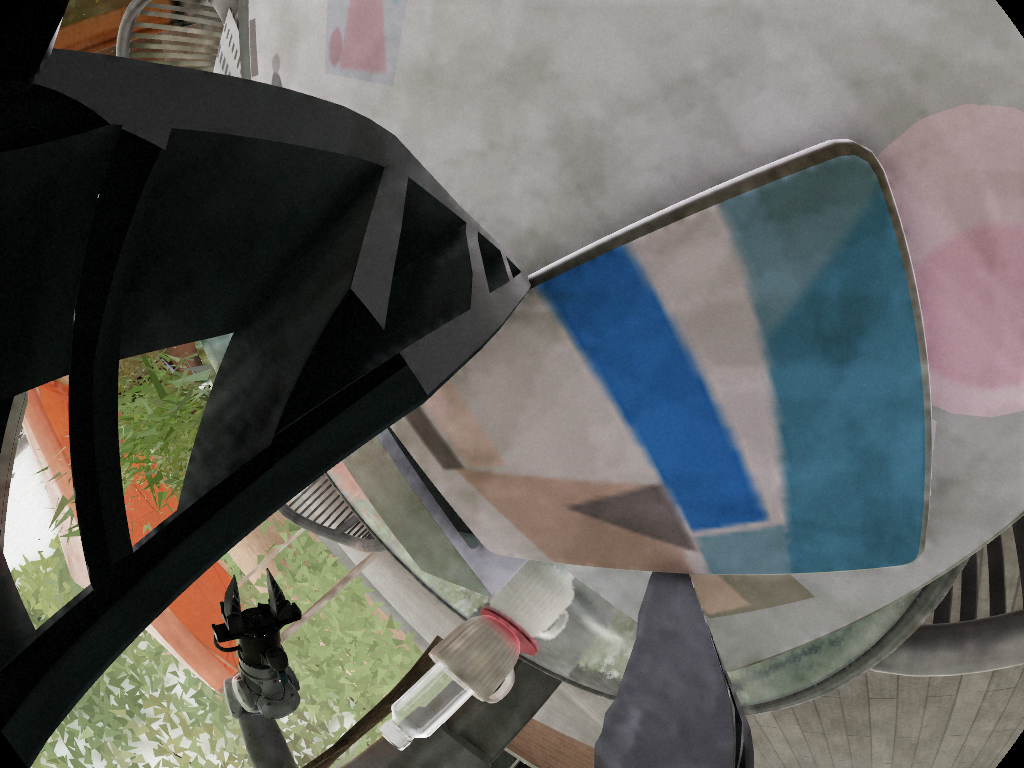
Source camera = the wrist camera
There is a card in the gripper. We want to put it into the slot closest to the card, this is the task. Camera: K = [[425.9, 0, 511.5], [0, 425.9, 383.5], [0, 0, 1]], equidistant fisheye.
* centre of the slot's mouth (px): (420, 457)
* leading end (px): (431, 467)
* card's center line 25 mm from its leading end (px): (490, 463)
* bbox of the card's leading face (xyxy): [354, 366, 499, 553]
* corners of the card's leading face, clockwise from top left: (354, 380), (372, 366), (499, 537), (487, 553)
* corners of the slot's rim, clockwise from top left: (349, 366), (369, 354), (488, 536), (472, 551)
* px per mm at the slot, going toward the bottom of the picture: 3.5
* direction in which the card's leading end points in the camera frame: [-0.67, 0.20, 0.72]
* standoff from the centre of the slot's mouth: 6.8 mm
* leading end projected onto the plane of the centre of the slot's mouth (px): (421, 468)

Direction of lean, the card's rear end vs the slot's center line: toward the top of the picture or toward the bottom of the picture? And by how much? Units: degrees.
1 deg down

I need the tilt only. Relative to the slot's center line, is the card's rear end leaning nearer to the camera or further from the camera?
further

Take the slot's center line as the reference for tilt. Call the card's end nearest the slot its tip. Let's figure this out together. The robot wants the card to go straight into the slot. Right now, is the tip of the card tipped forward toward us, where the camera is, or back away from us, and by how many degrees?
Forward toward us, 6 degrees.

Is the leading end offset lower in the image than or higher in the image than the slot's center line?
lower

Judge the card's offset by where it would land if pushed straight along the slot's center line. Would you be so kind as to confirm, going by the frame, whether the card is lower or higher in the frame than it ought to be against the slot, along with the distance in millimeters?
Lower, 3.1 mm

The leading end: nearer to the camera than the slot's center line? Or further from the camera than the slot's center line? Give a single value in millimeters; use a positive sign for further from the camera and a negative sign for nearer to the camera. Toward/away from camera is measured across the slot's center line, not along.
-0.1

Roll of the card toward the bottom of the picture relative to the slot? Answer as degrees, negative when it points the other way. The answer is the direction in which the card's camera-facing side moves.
6

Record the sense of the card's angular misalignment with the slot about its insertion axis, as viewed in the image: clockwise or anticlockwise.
anticlockwise
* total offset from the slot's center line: 3.1 mm
